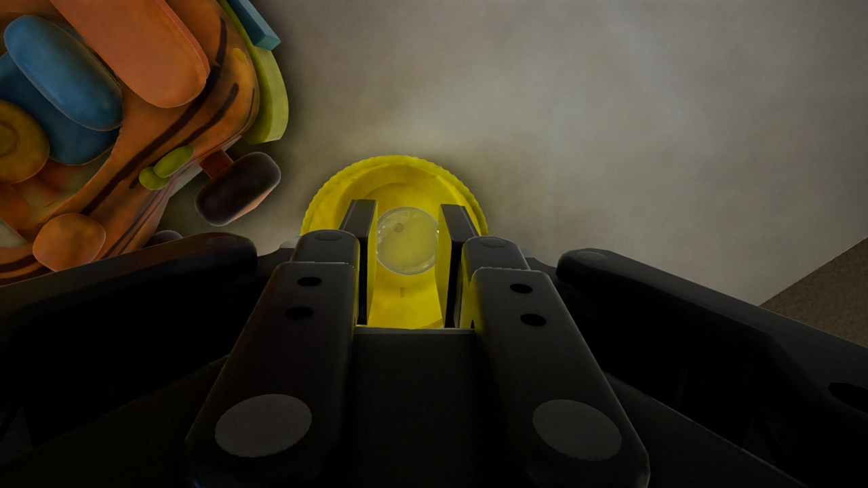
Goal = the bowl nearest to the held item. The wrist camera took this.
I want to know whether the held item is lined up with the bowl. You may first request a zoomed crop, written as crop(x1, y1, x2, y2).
crop(250, 70, 620, 440)
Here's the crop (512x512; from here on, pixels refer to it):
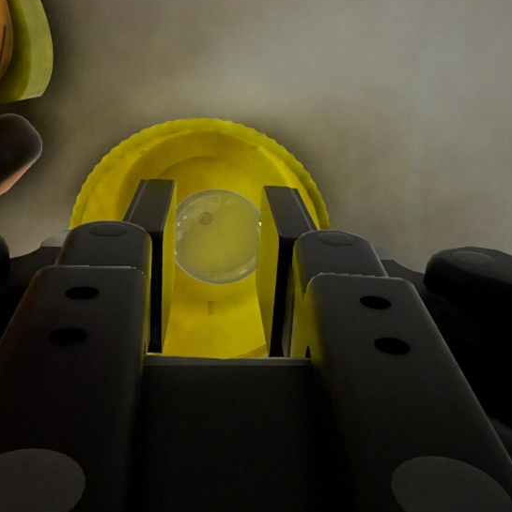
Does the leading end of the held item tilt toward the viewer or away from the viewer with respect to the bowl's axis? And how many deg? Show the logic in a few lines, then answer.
Leading end at (218,233)
10 mm back along its center line: (217,253)
If it were straight, that would be at (217,245)
The difference has a component of 7.7 px away from the viewer
At about 4.8 px/mm, that's 7.7 / 4.8 = 1.6 mm
Its tail end leans asin(1.6 / 10) = 9° that way, so its leading end points toward the viewer
Answer: 9° toward
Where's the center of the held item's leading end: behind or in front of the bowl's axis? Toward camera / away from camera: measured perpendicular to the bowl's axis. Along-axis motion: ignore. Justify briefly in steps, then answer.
Leading end at (218,233), bowl at (201,252)
Gap along the axis ≈ 4.4 mm
Pushed straight in, it lands at (218,228)
Its miss has a component of 25.6 px toward the viewer
Scale that way ≈ 4.35 px/mm
Offset = 25.6 / 4.35 = 5.9 mm
Answer: in front
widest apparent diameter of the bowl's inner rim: 244 px
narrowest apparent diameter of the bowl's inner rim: 231 px
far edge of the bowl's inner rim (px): (191,363)
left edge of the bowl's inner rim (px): (78,241)
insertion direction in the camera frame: [-0.04, -0.26, 0.96]
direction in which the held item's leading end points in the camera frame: [-0.05, -0.42, 0.91]
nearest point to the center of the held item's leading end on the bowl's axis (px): (200,257)
